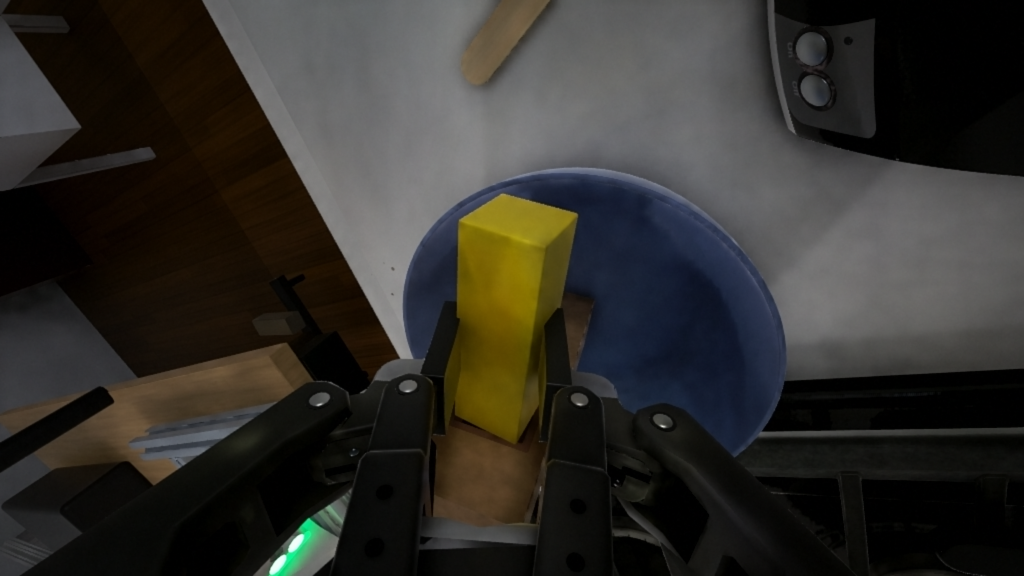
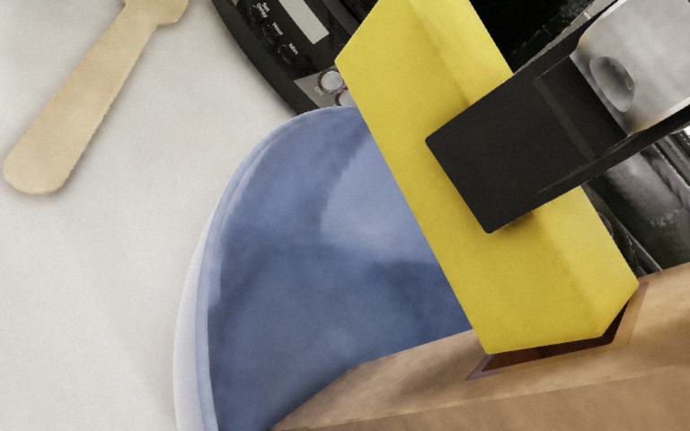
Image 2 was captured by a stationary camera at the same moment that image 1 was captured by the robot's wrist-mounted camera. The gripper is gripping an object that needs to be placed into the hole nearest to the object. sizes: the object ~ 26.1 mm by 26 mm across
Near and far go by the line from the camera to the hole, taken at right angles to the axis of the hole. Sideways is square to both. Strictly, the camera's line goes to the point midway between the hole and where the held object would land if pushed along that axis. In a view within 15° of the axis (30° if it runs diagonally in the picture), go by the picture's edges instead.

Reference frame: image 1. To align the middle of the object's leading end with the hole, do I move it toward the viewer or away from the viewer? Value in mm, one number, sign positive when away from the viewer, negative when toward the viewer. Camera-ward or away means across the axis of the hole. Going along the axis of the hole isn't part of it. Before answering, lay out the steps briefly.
Image 1: leading end at [500, 406], hole at [500, 404]
Image 2: leading end at [562, 321], hole at [557, 330]
Let g be the gap along the axis, d the offset away from image 1's camera, and s the offset to the right in image 1
s ≈ 0.2 mm
In image 1 it looks -0.4 mm out along the axis: 0.67 g + 0.74 d = -0.4
In image 2 it looks 1.4 mm out along the axis: 0.96 g + 0.05 d + 0.27 s = 1.4
Solving: g = 1.5 mm, d = -1.9 mm
Final answer: +1.9
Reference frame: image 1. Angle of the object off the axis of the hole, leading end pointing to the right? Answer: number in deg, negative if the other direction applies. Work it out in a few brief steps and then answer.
Leading end at [500, 406]
50 mm back along its center line: [511, 303]
If it were straight, that would be at [512, 300]
The difference has a component of 0.3 px to the left
At about 3.06 px/mm, that's 0.3 / 3.06 = 0.1 mm
Its rear end leans asin(0.1 / 50) = 0° that way
Final answer: 0
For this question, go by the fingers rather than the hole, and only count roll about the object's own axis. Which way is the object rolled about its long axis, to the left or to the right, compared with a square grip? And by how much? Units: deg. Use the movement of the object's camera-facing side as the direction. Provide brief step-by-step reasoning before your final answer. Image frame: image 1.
Across its leading end, its midline runs from [471, 393] to [530, 419]
Square in the fingers, that would run from [467, 403] to [533, 409]
So it's rolled about 24° to the left
Final answer: left, 24°
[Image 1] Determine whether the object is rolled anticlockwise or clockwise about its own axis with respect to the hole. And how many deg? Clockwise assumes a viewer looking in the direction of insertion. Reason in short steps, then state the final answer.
Across its leading end, its midline runs from [471, 393] to [530, 419]
Matched to the hole, that would run from [470, 395] to [531, 416]
So it's rolled about 7° clockwise
Final answer: clockwise, 7°
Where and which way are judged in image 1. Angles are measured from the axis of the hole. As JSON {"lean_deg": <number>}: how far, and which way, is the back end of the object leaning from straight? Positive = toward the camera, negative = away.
{"lean_deg": 2}
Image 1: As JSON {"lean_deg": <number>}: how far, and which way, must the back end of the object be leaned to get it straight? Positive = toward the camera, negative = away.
{"lean_deg": -2}
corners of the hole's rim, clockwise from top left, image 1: [481, 372], [542, 391], [522, 444], [452, 419]
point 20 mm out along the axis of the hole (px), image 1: [504, 367]
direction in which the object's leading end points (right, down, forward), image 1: [-0.09, 0.83, 0.55]
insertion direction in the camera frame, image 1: [-0.09, 0.85, 0.52]
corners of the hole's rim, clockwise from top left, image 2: [522, 322], [633, 289], [611, 343], [479, 372]
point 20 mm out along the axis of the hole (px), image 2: [509, 250]
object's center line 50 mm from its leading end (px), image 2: [454, 128]
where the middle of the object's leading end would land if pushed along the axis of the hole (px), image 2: [565, 327]
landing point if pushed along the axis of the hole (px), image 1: [500, 408]
